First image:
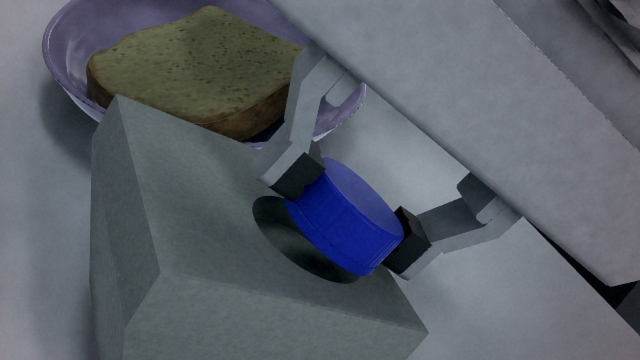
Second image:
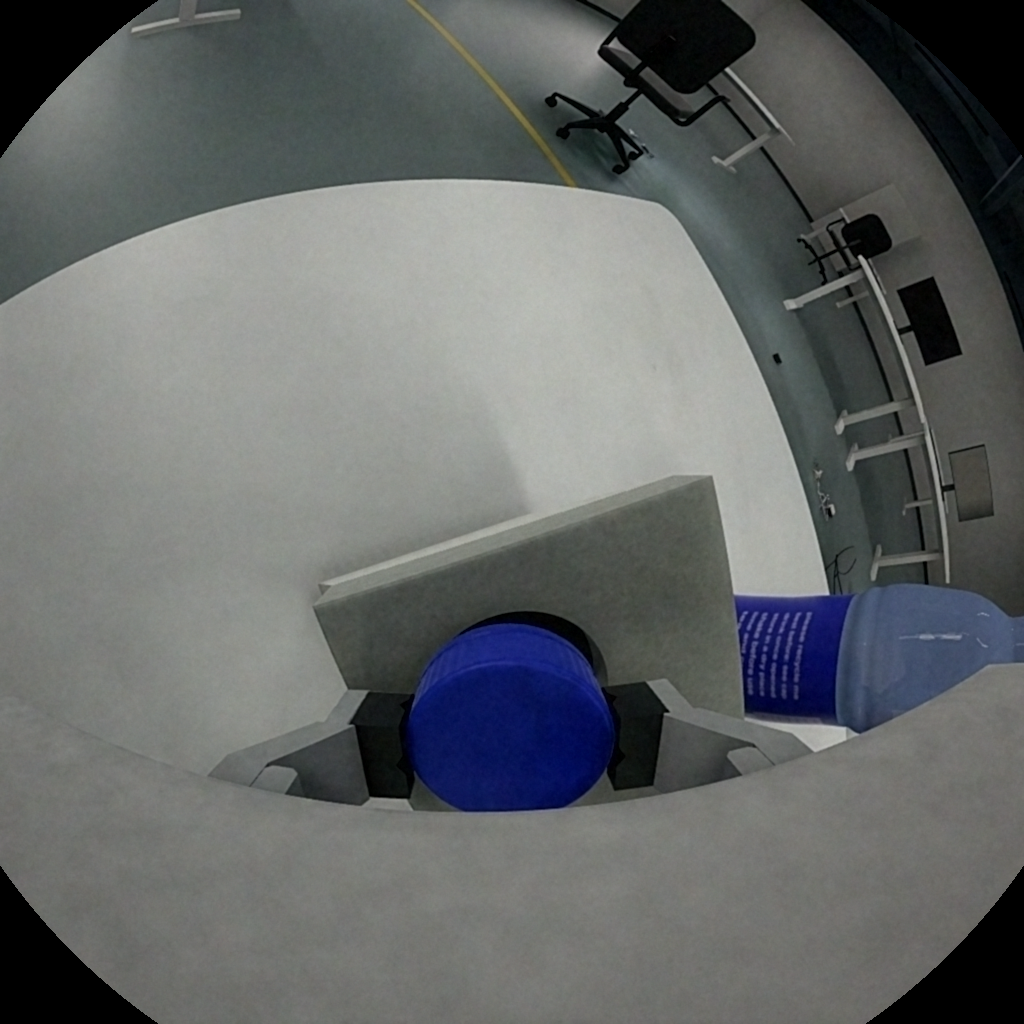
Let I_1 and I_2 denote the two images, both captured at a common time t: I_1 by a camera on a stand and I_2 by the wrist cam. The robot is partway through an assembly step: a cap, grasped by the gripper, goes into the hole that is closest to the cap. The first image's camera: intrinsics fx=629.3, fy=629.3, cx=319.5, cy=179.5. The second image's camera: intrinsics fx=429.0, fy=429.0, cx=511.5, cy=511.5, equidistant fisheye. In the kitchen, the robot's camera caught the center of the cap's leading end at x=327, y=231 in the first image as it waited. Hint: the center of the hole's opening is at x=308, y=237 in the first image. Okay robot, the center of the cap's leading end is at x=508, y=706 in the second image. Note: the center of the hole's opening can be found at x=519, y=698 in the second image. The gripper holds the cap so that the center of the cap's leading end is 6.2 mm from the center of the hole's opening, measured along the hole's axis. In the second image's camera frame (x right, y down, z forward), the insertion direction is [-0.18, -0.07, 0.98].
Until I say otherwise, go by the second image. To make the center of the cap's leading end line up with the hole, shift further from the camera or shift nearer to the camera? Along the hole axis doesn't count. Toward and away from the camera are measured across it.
further
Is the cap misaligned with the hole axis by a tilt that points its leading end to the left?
no
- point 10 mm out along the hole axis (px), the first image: x=324, y=215
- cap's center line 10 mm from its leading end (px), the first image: x=347, y=211
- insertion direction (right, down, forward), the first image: [-0.55, 0.77, 0.32]
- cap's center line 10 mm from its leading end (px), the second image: x=509, y=730
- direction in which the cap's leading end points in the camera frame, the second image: [-0.03, -0.08, 1.00]
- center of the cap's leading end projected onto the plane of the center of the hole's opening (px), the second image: x=503, y=693
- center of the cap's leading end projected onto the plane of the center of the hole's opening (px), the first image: x=317, y=245
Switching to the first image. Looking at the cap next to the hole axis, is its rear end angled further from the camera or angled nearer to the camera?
further
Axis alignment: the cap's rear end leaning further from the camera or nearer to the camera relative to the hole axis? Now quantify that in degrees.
4° further
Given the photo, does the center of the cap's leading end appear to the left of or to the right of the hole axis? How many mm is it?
4.2 mm right
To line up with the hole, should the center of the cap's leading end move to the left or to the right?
left
